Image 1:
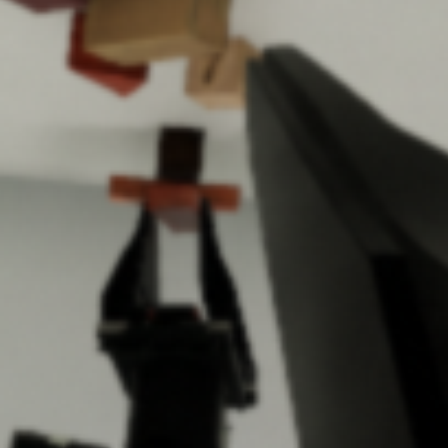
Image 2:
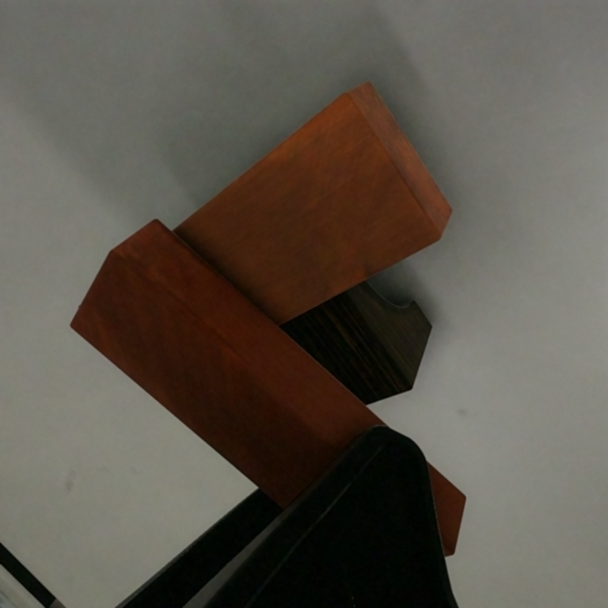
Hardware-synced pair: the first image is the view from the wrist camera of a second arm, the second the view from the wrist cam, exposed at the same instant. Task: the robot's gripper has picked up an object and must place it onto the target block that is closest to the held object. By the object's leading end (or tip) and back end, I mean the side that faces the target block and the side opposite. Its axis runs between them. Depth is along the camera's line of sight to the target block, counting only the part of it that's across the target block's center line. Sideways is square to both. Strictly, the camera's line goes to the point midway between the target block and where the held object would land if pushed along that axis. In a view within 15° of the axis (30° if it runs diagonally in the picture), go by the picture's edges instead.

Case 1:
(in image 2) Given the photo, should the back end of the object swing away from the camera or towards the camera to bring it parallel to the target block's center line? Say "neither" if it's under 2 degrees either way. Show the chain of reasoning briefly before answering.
If it were straight, the object would be seen about 46° from end-on
It's seen about 51° from end-on
Its back end leans 51 - 46 = 5° away from the camera, so its leading end points towards the camera
Answer: Towards

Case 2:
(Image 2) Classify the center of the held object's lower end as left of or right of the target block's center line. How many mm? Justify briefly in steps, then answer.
Leading end at (282, 388), target block at (326, 357)
Gap along the axis ≈ 15.4 mm
Pushed straight on, it lands at (306, 351)
Its miss has a component of 19.9 px left
Scale that way ≈ 4.06 px/mm
Offset = 19.9 / 4.06 = 4.9 mm
Answer: 4.9 mm left

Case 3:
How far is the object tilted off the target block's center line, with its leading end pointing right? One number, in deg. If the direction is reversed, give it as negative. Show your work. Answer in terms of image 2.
Leading end at (282, 388)
10 mm back along its center line: (262, 420)
If it were straight, that would be at (264, 418)
The difference has a component of 0.2 px left
At about 4.74 px/mm, that's 0.2 / 4.74 = 0.0 mm
Its back end leans asin(0.0 / 10) = 0° that way
Answer: 0

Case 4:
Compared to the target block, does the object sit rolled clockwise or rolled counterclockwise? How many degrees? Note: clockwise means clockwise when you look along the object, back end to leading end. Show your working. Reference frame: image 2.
Across its leading end, its midline runs from (132, 256) to (422, 512)
Matched to the target block, that would run from (153, 232) to (390, 518)
So it's rolled about 13° counterclockwise
Answer: 13 degrees counterclockwise
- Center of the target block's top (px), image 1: (178, 175)
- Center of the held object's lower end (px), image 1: (182, 199)
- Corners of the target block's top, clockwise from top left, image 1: (156, 168), (202, 172), (199, 181), (155, 177)
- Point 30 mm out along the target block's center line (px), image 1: (174, 220)
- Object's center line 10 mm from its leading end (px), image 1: (182, 214)
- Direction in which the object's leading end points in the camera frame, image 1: [0.01, -0.95, 0.32]
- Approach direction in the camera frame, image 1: [0.10, -0.96, 0.28]
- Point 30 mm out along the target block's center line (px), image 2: (278, 441)
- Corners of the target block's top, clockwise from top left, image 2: (244, 324), (334, 277), (414, 391), (320, 423)
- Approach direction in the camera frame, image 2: [0.36, -0.49, 0.80]
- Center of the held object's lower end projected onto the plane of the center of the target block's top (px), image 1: (183, 176)
